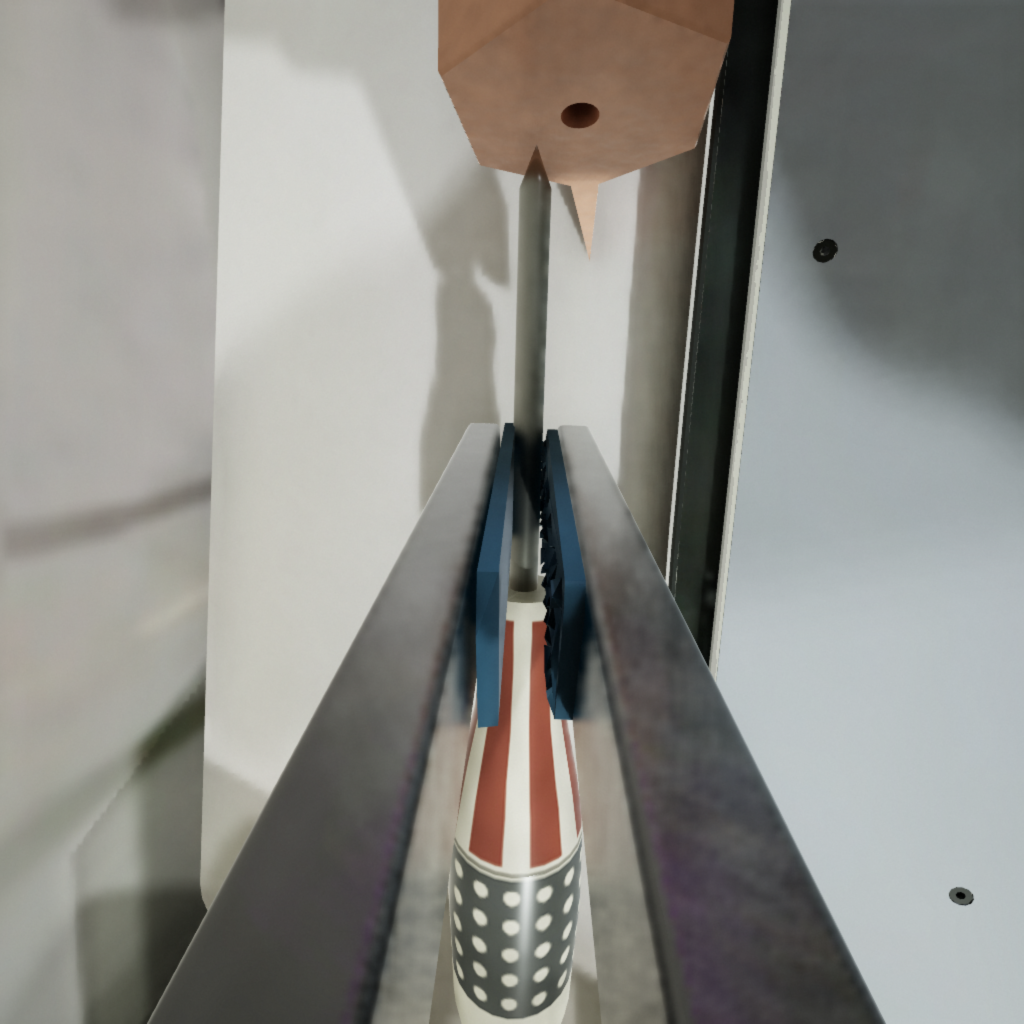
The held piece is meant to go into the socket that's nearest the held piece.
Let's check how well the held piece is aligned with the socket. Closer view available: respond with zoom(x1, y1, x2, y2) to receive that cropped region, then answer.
zoom(390, 90, 670, 370)
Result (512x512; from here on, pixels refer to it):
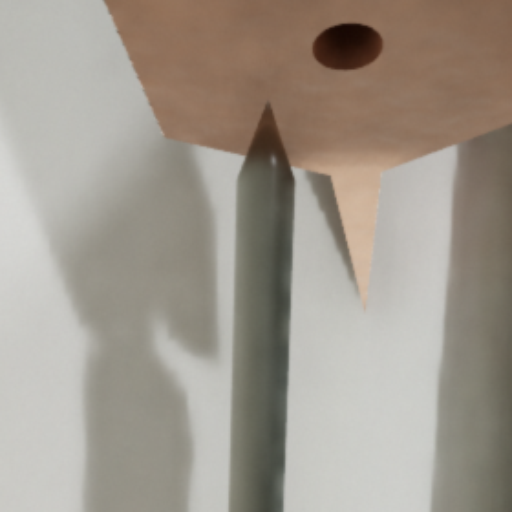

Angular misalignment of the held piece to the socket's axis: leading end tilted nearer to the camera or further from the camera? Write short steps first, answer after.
Leading end at [268, 98]
30 mm back along its center line: [256, 439]
If it were straight, that would be at [257, 437]
The difference has a component of 2.4 px further from the camera
At about 2.38 px/mm, that's 2.4 / 2.38 = 1.0 mm
Its tail end leans asin(1.0 / 30) = 2° that way, so its leading end points nearer to the camera
=> Nearer

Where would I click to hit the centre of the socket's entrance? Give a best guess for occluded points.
[347, 47]

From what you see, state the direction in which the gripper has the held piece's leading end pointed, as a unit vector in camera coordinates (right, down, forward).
[0.03, -0.98, -0.19]

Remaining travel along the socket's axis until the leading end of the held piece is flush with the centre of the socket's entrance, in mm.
4.3 mm

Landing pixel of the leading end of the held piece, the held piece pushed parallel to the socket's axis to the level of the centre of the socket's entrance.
[270, 47]

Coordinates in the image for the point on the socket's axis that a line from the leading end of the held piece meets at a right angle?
[345, 99]

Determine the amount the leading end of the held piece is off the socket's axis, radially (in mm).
7.1
